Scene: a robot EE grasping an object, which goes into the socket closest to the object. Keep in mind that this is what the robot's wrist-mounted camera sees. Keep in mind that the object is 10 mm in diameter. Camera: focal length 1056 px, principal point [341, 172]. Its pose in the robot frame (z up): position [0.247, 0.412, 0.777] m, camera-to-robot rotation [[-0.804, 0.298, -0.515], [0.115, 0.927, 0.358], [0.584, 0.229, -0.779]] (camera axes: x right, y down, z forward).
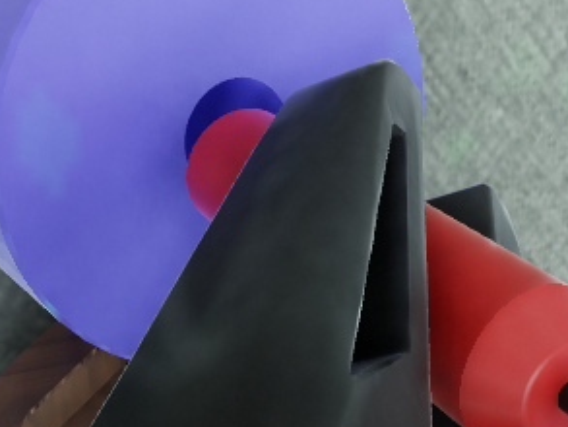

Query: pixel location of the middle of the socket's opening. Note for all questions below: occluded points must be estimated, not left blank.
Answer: [238, 136]

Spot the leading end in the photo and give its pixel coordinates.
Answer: [240, 166]

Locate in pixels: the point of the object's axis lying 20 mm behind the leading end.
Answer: [378, 261]

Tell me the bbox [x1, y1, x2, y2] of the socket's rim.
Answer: [184, 77, 288, 194]

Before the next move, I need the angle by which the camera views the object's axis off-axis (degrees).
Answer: 34

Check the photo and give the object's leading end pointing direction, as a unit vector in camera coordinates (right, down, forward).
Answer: [-0.54, -0.32, 0.78]

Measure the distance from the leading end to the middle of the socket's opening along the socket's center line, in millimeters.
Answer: 8.7

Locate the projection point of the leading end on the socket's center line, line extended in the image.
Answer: [290, 157]

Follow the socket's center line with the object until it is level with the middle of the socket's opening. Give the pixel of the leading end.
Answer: [190, 144]

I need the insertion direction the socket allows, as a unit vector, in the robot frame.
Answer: [0.00, 0.00, -1.00]

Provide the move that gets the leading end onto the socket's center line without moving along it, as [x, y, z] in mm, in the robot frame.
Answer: [-4.7, 0.7, 0.0]

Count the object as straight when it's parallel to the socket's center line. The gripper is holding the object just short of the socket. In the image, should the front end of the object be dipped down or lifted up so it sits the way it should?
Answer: down

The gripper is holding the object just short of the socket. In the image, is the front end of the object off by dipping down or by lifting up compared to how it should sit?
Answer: up

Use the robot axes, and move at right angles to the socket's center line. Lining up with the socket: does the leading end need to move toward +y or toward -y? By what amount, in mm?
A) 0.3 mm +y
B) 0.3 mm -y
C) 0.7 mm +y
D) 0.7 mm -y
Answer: C

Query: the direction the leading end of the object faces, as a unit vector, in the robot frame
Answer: [-0.07, -0.08, -0.99]

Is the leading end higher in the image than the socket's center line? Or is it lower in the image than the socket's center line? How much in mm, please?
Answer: 2.3 mm lower

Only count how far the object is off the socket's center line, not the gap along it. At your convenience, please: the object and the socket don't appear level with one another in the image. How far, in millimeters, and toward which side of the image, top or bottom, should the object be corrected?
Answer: Toward the top, 2.3 mm

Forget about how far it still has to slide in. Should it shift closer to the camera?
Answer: No

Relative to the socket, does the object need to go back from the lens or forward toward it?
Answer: Back from the lens, 4.2 mm.
